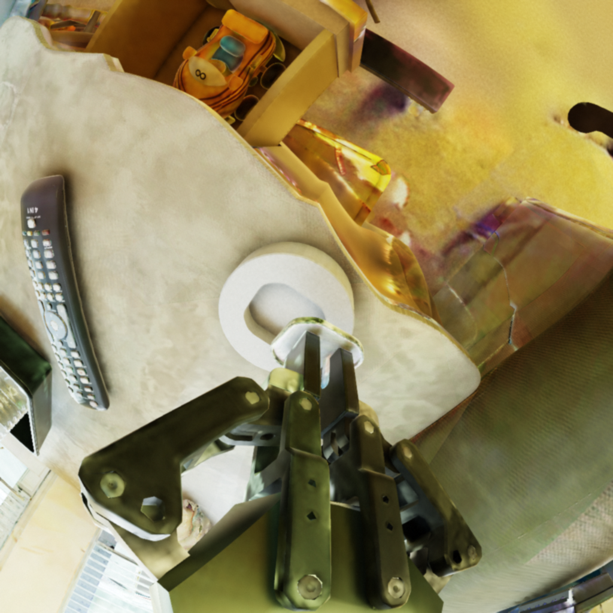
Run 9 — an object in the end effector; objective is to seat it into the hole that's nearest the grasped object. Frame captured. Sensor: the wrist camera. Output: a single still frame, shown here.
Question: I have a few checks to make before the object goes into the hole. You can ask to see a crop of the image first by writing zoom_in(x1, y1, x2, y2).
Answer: zoom_in(180, 180, 470, 470)
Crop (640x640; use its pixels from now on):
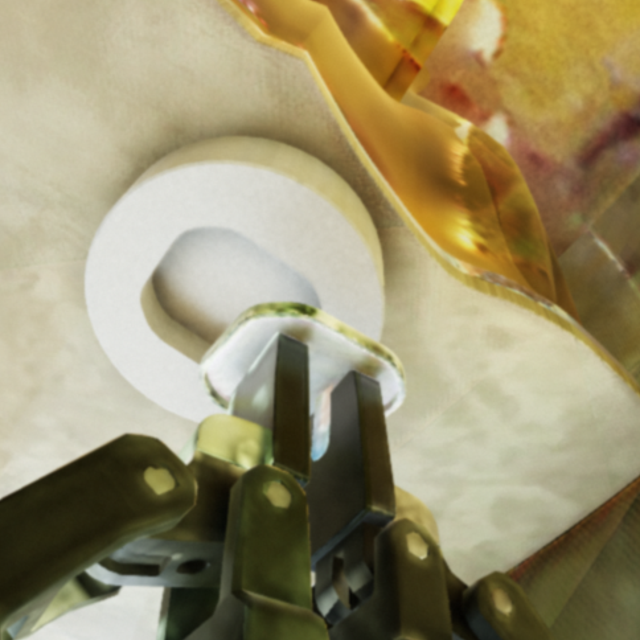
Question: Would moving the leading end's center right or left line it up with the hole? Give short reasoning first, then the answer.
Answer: Leading end at (303, 375), hole at (229, 309)
Gap along the axis ≈ 28.5 mm
Pushed straight in, it lands at (312, 310)
Its miss has a component of 80.7 px right
Scale that way ≈ 4.02 px/mm
Offset = 80.7 / 4.02 = 20.1 mm
Answer: left
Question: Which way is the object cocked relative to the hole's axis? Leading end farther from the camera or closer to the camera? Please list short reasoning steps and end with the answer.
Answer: Leading end at (303, 375)
10 mm back along its center line: (299, 411)
If it were straight, that would be at (298, 403)
The difference has a component of 8.7 px farther from the camera
At about 3.95 px/mm, that's 8.7 / 3.95 = 2.2 mm
Its back end leans asin(2.2 / 10) = 13° that way, so its leading end points closer to the camera
Answer: closer
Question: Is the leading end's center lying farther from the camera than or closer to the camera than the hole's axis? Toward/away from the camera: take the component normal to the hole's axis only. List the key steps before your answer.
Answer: Leading end at (303, 375), hole at (229, 309)
Gap along the axis ≈ 28.5 mm
Pushed straight in, it lands at (312, 310)
Its miss has a component of 19.1 px closer to the camera
Scale that way ≈ 3.48 px/mm
Offset = 19.1 / 3.48 = 5.5 mm
Answer: closer
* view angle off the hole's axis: 31°
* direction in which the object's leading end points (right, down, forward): [0.10, -0.63, 0.77]
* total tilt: 13°
